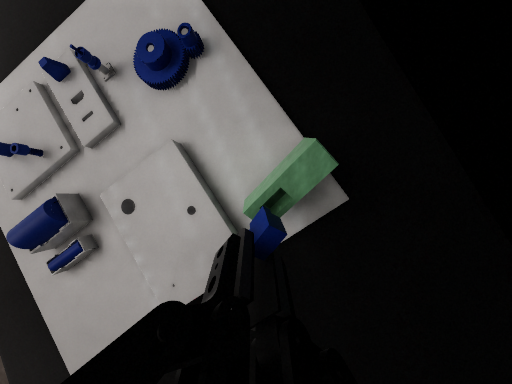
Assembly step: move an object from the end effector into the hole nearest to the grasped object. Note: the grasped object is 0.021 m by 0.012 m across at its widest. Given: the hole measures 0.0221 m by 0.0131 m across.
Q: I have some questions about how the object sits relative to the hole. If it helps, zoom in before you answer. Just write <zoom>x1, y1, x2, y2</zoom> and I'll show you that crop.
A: <zoom>190, 160, 310, 280</zoom>
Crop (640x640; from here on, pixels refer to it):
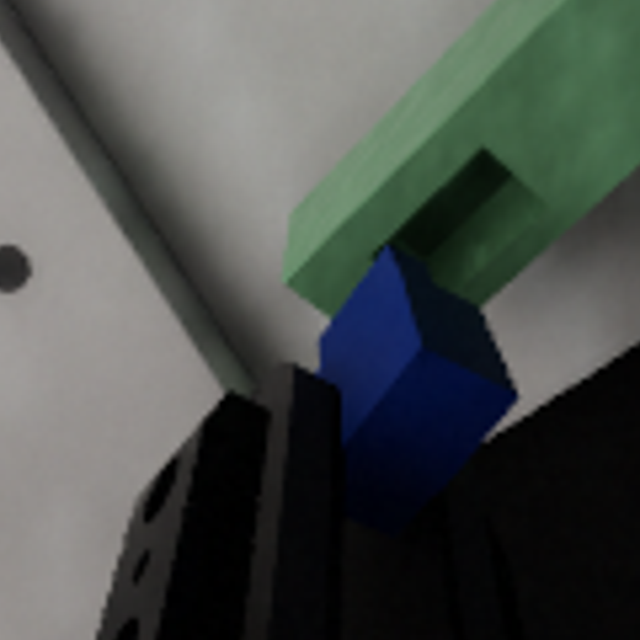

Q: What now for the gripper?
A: Tilt the object's tail end 4° left and 2° to the near side, pivoting on its leading end. Turn it 9° clockwise, as seen from its tail end. Shift the object 12.5 mm right and 3.3 mm to the near side. Then guide it straight in.

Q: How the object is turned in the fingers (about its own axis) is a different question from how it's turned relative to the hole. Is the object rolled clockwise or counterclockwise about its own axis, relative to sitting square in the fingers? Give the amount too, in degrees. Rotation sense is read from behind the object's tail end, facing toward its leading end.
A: counterclockwise, 1°
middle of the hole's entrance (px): (458, 231)
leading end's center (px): (377, 306)
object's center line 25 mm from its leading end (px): (408, 440)
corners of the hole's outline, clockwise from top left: (369, 256), (482, 145), (549, 206), (436, 311)
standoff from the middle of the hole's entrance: 9.8 mm
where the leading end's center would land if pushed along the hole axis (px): (374, 270)
